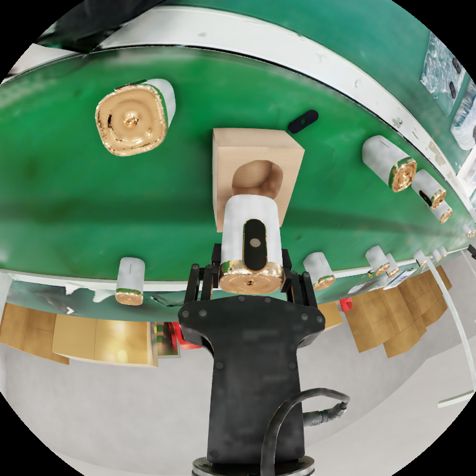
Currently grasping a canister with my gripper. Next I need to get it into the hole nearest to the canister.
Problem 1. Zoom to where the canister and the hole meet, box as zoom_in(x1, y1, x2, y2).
zoom_in(170, 110, 350, 290)
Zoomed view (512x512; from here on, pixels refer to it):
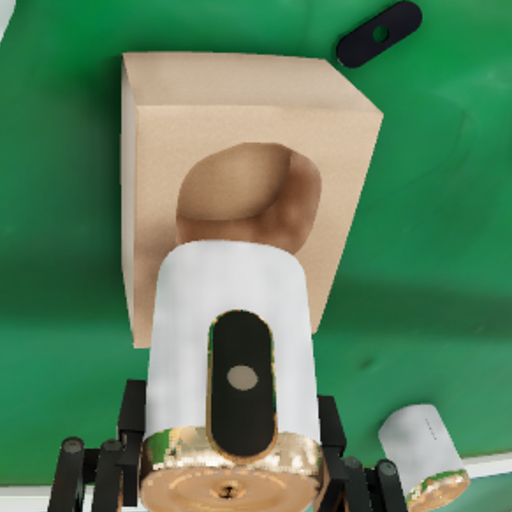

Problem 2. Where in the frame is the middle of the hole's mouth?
(249, 213)

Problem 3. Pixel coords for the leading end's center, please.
(229, 289)

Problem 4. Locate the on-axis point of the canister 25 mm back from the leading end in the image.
(229, 349)

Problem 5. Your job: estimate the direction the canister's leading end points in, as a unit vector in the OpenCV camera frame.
[0.04, -0.84, 0.54]

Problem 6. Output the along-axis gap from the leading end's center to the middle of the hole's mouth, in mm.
19.7

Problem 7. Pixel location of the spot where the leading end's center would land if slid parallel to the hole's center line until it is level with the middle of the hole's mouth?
(217, 253)

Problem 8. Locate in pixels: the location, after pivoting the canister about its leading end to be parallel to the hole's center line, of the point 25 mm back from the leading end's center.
(247, 342)

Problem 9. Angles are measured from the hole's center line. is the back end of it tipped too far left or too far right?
left

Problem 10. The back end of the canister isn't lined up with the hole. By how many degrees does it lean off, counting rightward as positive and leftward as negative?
-14°

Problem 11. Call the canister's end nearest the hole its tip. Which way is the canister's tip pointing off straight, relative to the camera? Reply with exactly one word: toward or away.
toward

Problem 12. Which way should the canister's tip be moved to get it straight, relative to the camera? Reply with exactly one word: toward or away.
away

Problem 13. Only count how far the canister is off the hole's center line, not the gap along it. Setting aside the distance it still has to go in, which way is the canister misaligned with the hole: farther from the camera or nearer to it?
Farther

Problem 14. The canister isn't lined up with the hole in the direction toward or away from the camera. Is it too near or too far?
Too far

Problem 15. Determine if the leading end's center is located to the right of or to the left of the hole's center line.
left

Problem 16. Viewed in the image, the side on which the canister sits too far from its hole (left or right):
Left
